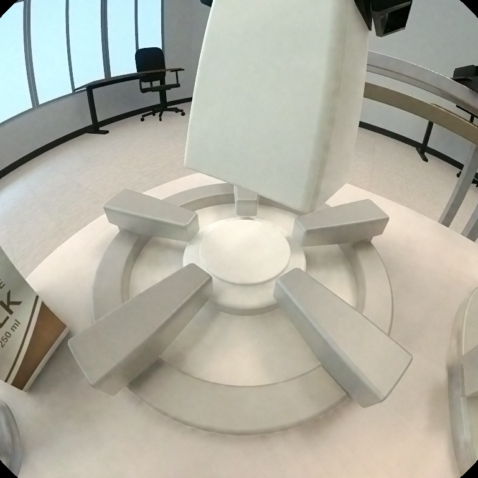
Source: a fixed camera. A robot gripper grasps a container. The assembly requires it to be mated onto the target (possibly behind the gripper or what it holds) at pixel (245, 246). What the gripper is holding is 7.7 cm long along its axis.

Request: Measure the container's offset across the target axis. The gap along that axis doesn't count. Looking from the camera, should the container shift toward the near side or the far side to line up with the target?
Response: Far side

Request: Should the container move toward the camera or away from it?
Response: away

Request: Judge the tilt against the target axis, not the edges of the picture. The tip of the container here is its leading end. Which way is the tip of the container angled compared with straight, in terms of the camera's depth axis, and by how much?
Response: Toward the camera, 8°

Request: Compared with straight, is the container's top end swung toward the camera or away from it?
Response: The top end is swung away from the camera.

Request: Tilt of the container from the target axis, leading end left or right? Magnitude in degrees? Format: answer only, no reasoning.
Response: left, 5 deg

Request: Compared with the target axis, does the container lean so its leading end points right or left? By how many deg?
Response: left, 5 deg

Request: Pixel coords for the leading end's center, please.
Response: (273, 172)

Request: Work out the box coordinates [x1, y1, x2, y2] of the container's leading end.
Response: [179, 152, 347, 217]

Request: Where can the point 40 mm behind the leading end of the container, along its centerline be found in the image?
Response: (297, 28)

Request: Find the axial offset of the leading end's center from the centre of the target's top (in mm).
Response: 35 mm
